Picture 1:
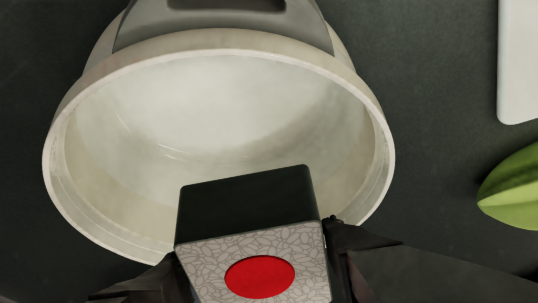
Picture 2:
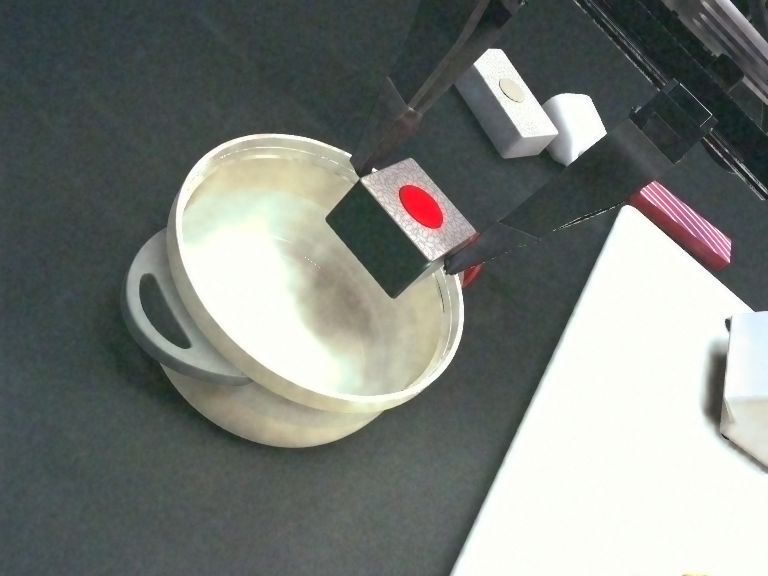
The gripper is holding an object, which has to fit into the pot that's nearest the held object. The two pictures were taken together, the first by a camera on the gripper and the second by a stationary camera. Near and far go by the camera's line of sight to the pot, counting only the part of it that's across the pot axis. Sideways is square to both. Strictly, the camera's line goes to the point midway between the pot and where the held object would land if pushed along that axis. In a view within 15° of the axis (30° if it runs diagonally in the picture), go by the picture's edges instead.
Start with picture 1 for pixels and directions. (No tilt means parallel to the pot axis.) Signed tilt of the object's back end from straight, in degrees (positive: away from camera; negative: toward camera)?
-8°
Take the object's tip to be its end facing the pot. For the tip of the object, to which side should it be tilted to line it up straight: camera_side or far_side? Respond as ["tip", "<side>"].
["tip", "camera_side"]
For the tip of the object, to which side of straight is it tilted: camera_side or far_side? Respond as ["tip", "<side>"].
["tip", "far_side"]
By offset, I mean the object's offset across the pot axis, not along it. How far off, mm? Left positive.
-8.9 mm
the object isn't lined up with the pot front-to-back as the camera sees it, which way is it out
forward, toward the camera
